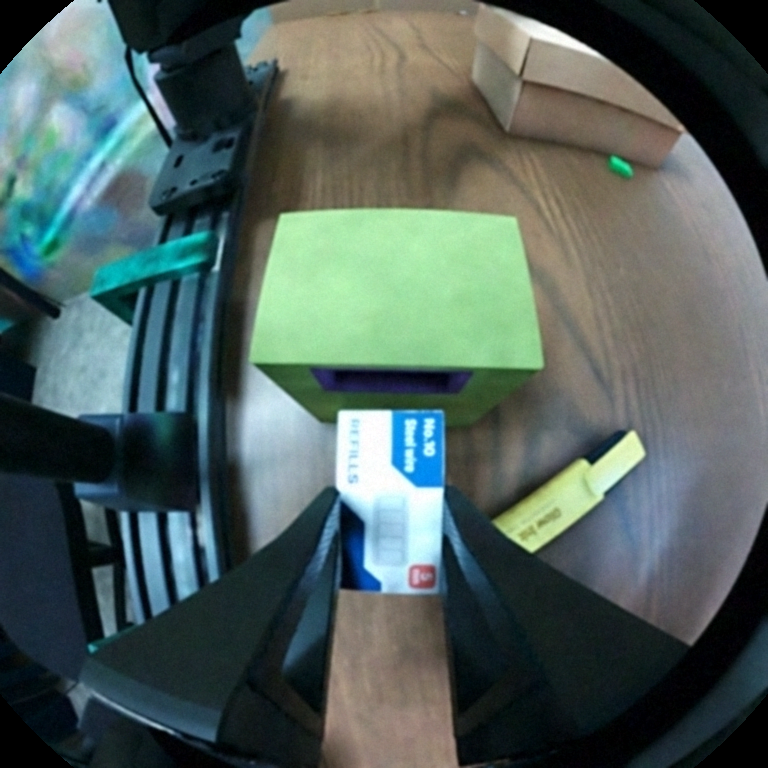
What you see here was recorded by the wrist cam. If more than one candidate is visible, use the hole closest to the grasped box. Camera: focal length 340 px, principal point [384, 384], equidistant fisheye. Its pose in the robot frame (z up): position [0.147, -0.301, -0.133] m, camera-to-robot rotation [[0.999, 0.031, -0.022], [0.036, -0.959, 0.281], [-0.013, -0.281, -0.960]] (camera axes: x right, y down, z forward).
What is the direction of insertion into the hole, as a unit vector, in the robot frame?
[-0.01, 1.00, 0.00]

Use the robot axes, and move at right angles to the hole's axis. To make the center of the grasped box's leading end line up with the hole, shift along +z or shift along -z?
+z

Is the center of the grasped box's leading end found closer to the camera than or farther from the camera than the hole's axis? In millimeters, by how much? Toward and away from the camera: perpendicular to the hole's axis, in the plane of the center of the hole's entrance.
Farther, 12.8 mm

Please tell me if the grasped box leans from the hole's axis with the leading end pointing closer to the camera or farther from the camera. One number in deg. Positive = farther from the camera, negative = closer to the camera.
-3.3

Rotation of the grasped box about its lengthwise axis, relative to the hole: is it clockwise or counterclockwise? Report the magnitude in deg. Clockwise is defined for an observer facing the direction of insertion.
Counterclockwise, 4.9°

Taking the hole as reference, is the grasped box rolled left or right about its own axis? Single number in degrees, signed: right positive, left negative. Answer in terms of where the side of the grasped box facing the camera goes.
-4.9

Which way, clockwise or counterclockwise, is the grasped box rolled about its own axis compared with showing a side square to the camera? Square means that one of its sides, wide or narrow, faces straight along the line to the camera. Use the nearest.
Counterclockwise

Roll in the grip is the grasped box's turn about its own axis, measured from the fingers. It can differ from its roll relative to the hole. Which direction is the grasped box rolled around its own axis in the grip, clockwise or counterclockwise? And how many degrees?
Counterclockwise, 6.7°

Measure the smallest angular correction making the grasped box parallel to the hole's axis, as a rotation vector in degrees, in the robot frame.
[-3, 0, -1]

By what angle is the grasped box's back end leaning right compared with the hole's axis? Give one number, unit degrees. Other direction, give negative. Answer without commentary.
0.7

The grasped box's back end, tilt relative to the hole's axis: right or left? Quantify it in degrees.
Right, 0.7°
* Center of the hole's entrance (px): [391, 382]
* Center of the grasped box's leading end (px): [392, 414]
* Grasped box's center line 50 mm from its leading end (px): [389, 576]
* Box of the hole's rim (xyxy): [321, 369, 461, 392]
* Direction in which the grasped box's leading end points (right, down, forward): [0.02, -0.97, 0.23]
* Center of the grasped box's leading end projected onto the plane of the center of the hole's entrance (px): [392, 394]
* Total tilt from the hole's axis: 3.4°
